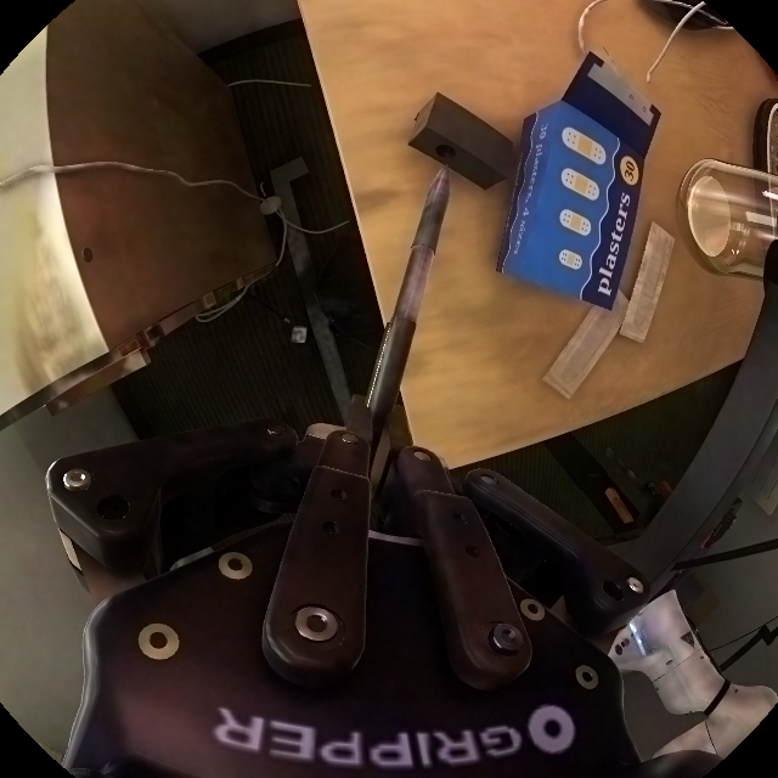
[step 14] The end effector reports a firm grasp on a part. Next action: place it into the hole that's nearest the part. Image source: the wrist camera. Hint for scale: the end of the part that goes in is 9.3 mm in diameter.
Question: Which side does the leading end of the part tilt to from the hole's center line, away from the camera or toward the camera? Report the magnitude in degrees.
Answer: 3° away
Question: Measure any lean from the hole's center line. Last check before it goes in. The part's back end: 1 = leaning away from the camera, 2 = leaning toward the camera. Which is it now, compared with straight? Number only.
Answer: 2
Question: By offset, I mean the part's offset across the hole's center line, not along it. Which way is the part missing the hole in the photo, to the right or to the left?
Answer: It's missing it to the right.
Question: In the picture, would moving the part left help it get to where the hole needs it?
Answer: Yes
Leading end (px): (446, 165)
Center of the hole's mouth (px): (445, 151)
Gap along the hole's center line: 9 mm
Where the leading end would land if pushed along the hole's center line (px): (450, 152)
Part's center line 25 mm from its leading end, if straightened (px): (436, 205)
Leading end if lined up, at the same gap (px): (442, 163)
